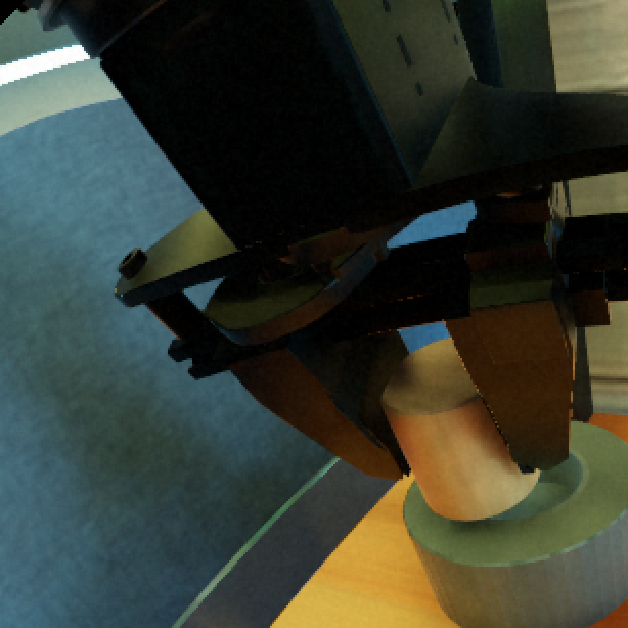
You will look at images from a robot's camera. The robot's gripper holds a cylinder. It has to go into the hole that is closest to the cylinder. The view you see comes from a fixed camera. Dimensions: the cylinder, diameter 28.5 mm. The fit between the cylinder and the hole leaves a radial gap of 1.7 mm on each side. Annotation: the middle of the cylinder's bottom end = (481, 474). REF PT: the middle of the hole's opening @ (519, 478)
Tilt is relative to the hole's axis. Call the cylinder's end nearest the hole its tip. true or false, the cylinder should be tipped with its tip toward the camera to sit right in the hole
true

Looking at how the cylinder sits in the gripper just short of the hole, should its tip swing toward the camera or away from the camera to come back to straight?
Its tip should swing 9° toward the camera.

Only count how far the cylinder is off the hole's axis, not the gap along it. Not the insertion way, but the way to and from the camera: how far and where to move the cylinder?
5.7 mm farther from the camera

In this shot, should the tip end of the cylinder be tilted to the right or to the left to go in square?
It should be tilted to the left.

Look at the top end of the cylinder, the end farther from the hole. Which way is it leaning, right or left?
Left

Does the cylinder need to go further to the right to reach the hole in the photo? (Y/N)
Y
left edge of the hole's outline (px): (457, 494)
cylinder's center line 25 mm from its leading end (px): (450, 387)
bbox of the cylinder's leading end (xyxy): [423, 434, 541, 520]
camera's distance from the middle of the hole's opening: 13.6 cm
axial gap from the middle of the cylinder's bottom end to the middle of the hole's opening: 7.5 mm
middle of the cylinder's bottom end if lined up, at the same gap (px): (513, 453)
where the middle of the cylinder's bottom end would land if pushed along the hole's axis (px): (488, 499)
